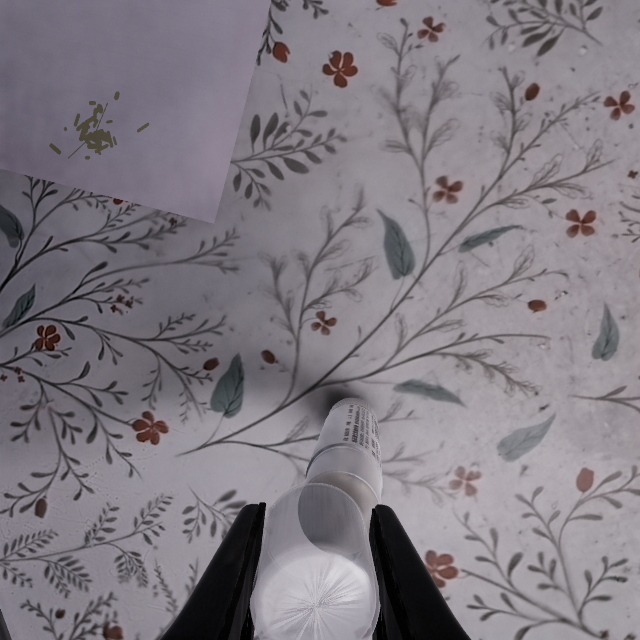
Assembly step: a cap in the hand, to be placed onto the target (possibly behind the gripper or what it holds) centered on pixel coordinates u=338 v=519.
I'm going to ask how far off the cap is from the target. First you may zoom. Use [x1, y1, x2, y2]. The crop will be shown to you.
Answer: [210, 420, 430, 640]
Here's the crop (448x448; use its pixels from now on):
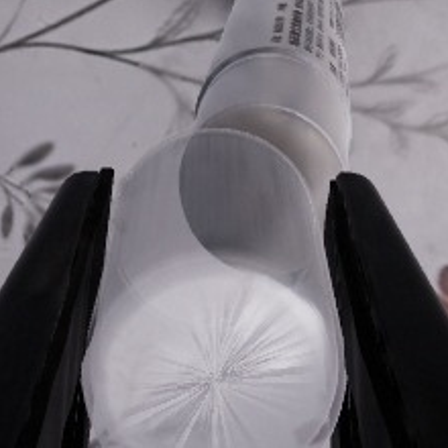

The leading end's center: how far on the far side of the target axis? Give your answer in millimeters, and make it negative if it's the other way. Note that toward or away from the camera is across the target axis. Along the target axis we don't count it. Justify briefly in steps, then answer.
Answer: Leading end at [213, 230], target at [260, 202]
Gap along the axis ≈ 6.7 mm
Pushed straight on, it lands at [220, 202]
Its miss has a component of 9.6 px to the far side
Scale that way ≈ 7.36 px/mm
Offset = 9.6 / 7.36 = 1.3 mm
=> 1.3

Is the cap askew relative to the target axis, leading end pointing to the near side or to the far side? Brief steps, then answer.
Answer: Leading end at [213, 230]
20 mm back along its center line: [214, 342]
If it were straight, that would be at [186, 342]
The difference has a component of 6.1 px to the near side
At about 9.62 px/mm, that's 6.1 / 9.62 = 0.6 mm
Its rear end leans asin(0.6 / 20) = 2° that way, so its leading end points to the far side
=> far side

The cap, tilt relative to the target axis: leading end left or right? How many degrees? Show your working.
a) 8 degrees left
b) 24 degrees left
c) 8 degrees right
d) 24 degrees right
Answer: Leading end at [213, 230]
20 mm back along its center line: [214, 342]
If it were straight, that would be at [186, 342]
The difference has a component of 27.1 px right
At about 10.08 px/mm, that's 27.1 / 10.08 = 2.7 mm
Its rear end leans asin(2.7 / 20) = 8° that way, so its leading end points left
=> a

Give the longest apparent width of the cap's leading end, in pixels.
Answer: 209

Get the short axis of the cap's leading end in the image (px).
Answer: 204

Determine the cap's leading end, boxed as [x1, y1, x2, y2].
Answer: [109, 127, 318, 333]

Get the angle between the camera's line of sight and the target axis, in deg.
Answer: 29

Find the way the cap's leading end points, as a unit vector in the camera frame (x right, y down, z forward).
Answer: [-0.02, -0.03, 1.00]
